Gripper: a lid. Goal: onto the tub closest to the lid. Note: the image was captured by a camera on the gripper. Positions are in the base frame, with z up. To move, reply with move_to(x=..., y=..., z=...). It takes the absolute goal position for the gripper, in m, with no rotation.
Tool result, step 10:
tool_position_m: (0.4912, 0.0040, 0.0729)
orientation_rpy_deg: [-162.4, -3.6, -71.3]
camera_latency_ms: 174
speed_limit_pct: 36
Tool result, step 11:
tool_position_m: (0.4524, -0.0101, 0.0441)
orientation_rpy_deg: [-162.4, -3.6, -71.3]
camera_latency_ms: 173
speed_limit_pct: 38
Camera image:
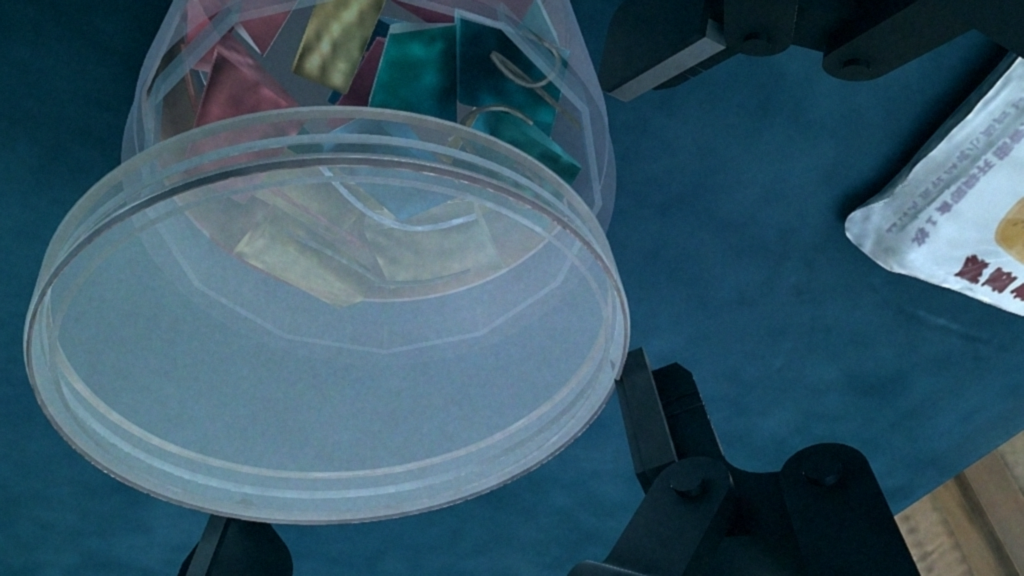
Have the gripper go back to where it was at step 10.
move_to(x=0.4912, y=0.0040, z=0.0729)
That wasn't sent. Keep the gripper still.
move_to(x=0.4524, y=-0.0101, z=0.0441)
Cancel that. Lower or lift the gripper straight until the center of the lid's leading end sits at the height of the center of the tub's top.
move_to(x=0.4524, y=-0.0101, z=0.0143)
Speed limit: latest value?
38%
